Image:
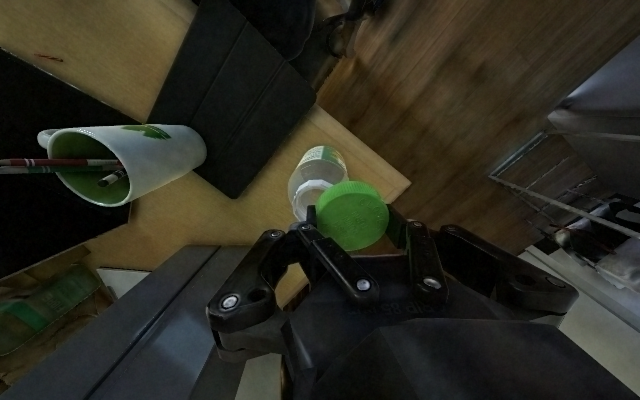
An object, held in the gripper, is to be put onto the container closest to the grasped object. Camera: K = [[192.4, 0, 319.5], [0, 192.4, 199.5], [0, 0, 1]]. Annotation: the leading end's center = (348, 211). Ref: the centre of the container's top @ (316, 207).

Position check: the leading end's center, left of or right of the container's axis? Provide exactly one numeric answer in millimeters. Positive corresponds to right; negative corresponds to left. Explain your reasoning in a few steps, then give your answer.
Leading end at (348, 211), container at (316, 207)
Gap along the axis ≈ 32.7 mm
Pushed straight on, it lands at (345, 196)
Its miss has a component of 29.3 px right
Scale that way ≈ 0.96 px/mm
Offset = 29.3 / 0.96 = 30.5 mm
Answer: 30.5

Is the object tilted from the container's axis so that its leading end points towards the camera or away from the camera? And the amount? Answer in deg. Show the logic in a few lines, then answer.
If it were straight, the object would be seen about 29° from end-on
It's seen about 37° from end-on
Its rear end leans 37 - 29 = 8° away from the camera, so its leading end points towards the camera
Answer: 8° towards

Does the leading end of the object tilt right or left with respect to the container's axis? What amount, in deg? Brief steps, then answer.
Leading end at (348, 211)
10 mm back along its center line: (350, 218)
If it were straight, that would be at (349, 217)
The difference has a component of 1.2 px right
At about 1.22 px/mm, that's 1.2 / 1.22 = 1.0 mm
Its rear end leans asin(1.0 / 10) = 6° that way, so its leading end points left
Answer: 6° left

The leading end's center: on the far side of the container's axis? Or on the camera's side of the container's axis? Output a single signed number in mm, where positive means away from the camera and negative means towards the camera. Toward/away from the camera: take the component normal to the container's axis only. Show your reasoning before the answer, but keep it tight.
Leading end at (348, 211), container at (316, 207)
Gap along the axis ≈ 32.7 mm
Pushed straight on, it lands at (345, 196)
Its miss has a component of 11.6 px towards the camera
Scale that way ≈ 0.86 px/mm
Offset = 11.6 / 0.86 = 13.5 mm
Answer: -13.5
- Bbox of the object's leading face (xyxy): [314, 180, 382, 236]
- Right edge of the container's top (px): (341, 207)
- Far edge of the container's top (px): (317, 228)
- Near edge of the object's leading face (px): (351, 180)
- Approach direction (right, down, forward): [0.06, -0.42, 0.90]
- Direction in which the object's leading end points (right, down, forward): [-0.05, -0.53, 0.85]
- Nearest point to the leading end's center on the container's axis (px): (313, 223)
